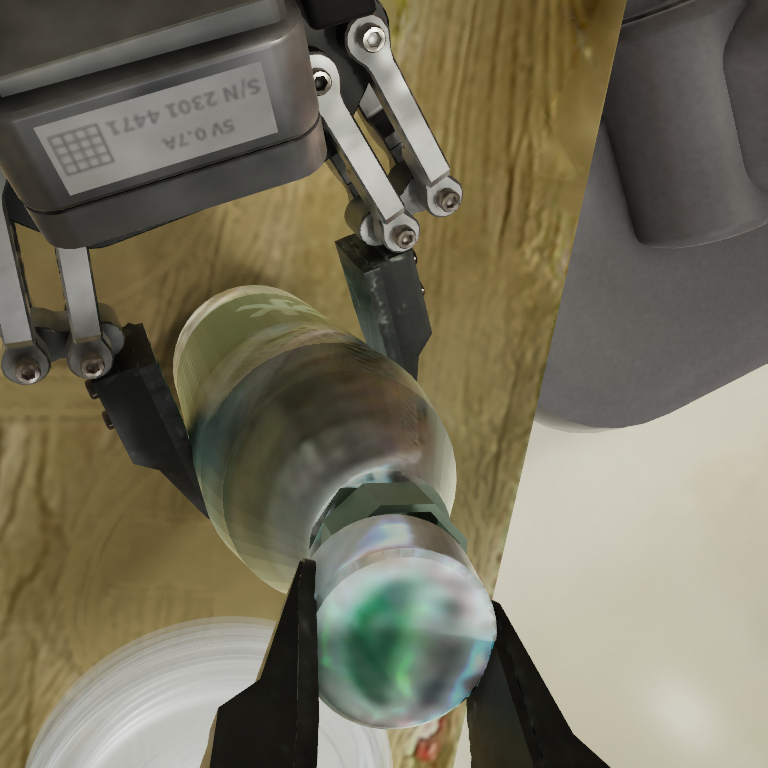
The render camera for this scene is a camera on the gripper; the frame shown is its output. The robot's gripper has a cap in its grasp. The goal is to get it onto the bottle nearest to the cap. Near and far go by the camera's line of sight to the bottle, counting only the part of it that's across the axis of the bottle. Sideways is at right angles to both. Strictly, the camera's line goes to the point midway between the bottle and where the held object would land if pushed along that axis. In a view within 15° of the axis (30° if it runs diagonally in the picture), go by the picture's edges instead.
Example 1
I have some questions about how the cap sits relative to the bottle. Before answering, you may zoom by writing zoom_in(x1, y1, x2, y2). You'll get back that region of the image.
zoom_in(220, 468, 520, 768)
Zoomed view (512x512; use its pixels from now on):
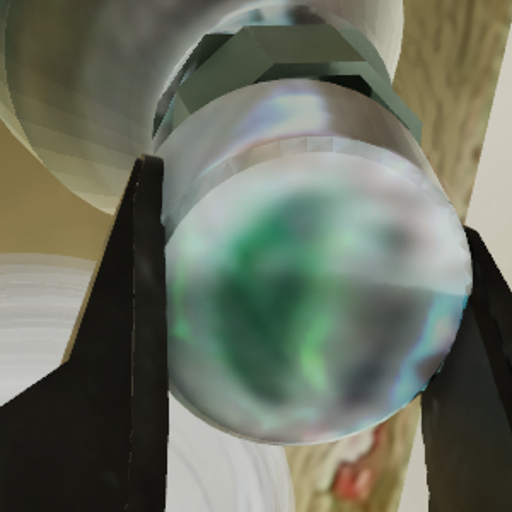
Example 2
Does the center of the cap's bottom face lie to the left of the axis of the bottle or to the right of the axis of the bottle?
Left
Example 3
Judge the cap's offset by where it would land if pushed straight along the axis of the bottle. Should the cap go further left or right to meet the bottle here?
right
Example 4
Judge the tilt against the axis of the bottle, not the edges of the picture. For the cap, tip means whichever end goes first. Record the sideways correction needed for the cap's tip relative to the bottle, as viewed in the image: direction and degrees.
Left, 7°
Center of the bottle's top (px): [310, 172]
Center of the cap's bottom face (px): [285, 222]
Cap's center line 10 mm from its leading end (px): [302, 276]
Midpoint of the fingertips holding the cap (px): [294, 206]
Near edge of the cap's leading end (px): [204, 101]
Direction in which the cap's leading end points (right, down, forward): [-0.15, -0.25, 0.96]
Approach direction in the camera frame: [-0.29, -0.24, 0.93]
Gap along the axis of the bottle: 5 mm
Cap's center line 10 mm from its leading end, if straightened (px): [318, 274]
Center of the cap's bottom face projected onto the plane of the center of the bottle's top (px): [269, 197]
